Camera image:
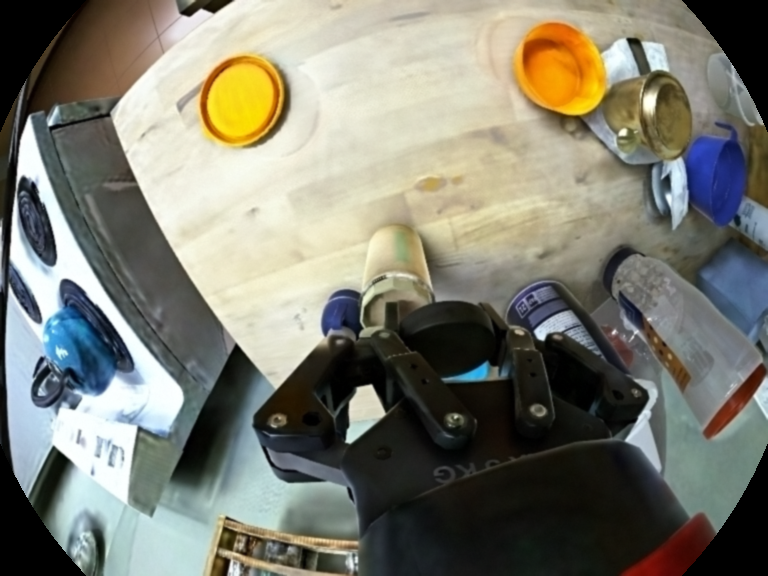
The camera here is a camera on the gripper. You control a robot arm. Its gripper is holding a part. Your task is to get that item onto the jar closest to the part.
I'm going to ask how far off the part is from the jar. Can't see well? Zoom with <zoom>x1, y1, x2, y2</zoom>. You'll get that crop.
<zoom>310, 220, 550, 460</zoom>
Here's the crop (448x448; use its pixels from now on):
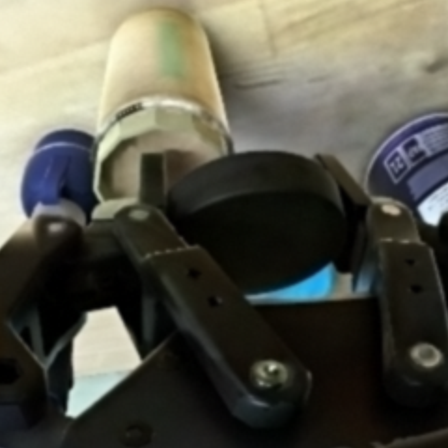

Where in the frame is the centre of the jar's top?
(162, 184)

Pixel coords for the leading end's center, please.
(250, 212)

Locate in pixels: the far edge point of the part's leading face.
(249, 260)

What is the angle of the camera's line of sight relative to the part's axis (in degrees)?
53

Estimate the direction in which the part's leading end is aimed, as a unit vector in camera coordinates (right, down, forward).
[0.02, -0.68, 0.73]

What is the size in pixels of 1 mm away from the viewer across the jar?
2.5

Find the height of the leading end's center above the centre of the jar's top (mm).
20.8

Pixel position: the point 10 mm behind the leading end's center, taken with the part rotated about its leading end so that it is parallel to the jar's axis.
(255, 237)

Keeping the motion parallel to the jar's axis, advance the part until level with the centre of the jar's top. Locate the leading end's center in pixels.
(241, 166)

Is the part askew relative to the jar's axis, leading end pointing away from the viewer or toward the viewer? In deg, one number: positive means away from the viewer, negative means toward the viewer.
-10

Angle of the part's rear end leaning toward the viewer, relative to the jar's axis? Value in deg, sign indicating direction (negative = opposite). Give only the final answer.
-10

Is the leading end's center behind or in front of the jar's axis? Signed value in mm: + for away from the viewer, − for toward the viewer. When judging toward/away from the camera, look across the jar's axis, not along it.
-3.6

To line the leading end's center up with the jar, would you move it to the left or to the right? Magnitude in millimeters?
24.8 mm left

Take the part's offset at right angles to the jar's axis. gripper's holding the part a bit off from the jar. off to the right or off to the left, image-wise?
to the right
